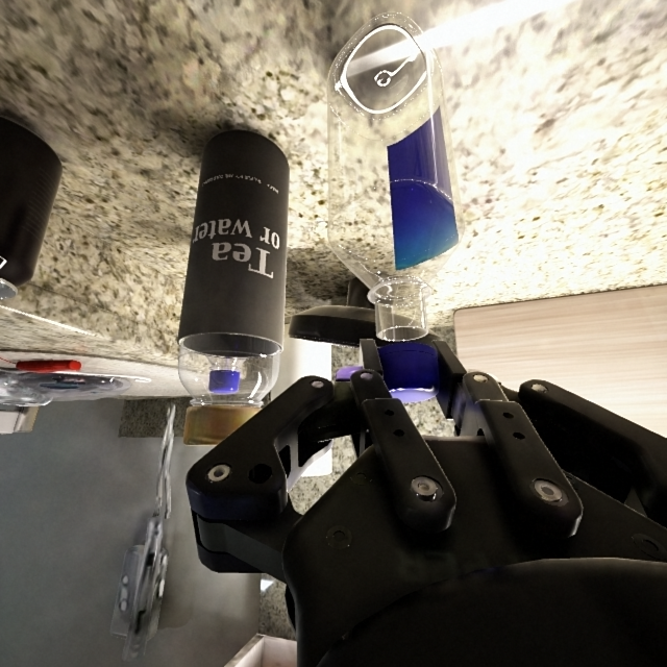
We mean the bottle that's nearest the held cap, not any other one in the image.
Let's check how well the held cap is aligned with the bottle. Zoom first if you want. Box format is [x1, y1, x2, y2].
[350, 300, 480, 430]
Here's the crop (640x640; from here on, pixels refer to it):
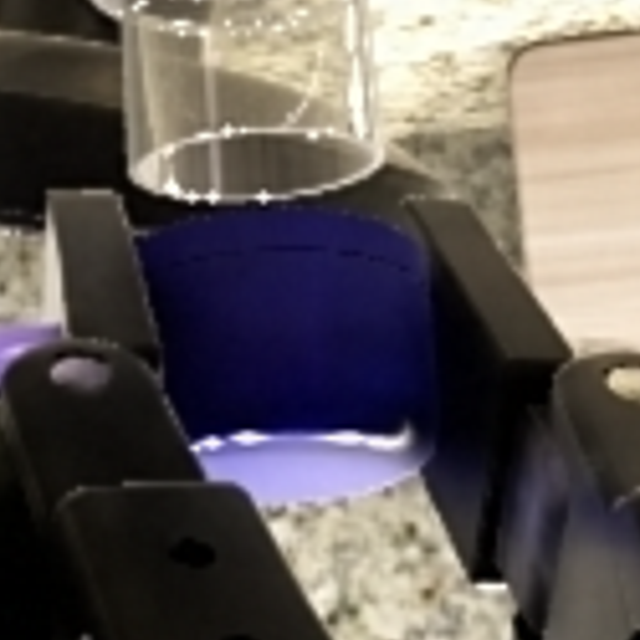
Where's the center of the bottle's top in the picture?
[255, 165]
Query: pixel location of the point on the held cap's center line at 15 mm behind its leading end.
[276, 419]
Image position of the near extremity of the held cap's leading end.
[260, 206]
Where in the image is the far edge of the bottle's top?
[257, 200]
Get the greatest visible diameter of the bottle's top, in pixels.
260 px
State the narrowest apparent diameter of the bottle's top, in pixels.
74 px
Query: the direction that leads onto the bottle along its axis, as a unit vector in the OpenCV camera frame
[-0.01, -0.95, 0.30]
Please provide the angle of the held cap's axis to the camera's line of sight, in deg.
68 degrees
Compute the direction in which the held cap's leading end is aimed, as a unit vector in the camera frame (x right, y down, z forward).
[0.02, -0.90, 0.44]
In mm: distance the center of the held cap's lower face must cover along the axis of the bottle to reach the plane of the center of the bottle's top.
11.1 mm
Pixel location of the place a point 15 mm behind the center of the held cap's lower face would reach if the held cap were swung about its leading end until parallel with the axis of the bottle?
[276, 425]
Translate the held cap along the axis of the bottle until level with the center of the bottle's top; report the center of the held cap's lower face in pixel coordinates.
[257, 160]
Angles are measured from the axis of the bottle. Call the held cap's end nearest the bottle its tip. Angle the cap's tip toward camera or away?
toward
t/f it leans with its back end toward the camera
true
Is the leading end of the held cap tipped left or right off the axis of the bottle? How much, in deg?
0 degrees
